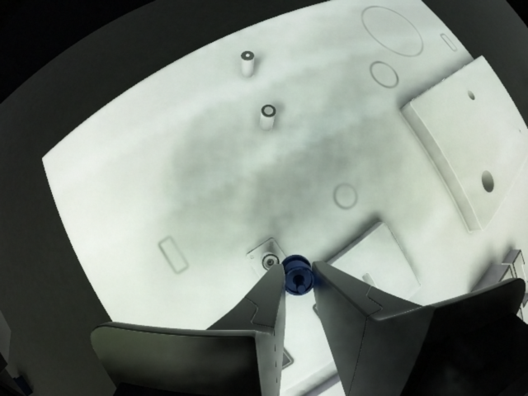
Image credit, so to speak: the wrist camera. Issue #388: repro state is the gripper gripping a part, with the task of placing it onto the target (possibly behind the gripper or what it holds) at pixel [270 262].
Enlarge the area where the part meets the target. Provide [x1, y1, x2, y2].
[240, 210, 360, 330]
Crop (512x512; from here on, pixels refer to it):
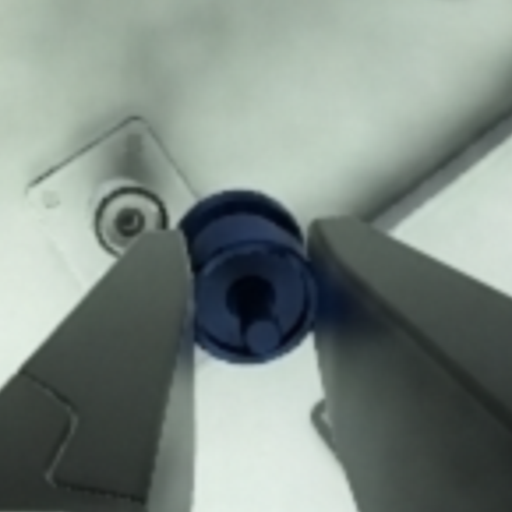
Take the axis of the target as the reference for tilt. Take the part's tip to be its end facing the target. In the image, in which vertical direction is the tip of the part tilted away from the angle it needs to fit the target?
Up
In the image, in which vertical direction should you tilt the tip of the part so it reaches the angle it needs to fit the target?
Down
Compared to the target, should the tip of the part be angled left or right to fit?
Left.
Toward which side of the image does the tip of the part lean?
Right
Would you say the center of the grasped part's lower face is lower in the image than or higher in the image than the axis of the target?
Lower
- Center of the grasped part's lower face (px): (236, 251)
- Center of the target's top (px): (131, 223)
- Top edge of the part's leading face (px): (238, 187)
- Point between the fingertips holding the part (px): (232, 274)
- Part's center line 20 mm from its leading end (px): (259, 327)
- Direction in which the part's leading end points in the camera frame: [0.01, -0.08, 1.00]
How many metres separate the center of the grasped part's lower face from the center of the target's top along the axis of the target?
Can't tell exactly when looking along the axis: about 0.0020 to 0.0150 m. A look from the side would help.
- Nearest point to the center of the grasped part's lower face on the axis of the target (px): (136, 228)
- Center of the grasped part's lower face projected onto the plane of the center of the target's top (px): (227, 245)
